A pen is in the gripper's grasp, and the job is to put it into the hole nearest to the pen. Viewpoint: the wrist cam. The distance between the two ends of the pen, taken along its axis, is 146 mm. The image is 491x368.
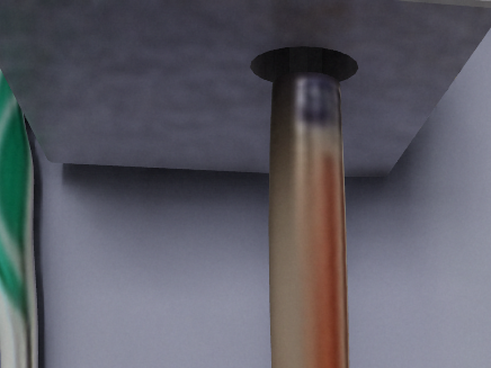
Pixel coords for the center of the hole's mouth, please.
(304, 67)
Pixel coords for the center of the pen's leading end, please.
(306, 84)
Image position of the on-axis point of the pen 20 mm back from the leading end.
(308, 226)
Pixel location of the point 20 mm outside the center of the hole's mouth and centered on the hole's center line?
(303, 207)
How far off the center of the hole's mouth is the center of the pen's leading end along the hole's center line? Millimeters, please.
3 mm
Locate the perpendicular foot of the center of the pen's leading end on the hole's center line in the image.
(304, 89)
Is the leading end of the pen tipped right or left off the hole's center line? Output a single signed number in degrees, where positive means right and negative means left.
-1.4
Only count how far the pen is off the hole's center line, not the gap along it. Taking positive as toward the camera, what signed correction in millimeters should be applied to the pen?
-2 mm
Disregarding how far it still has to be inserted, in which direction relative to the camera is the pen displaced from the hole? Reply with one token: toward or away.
toward
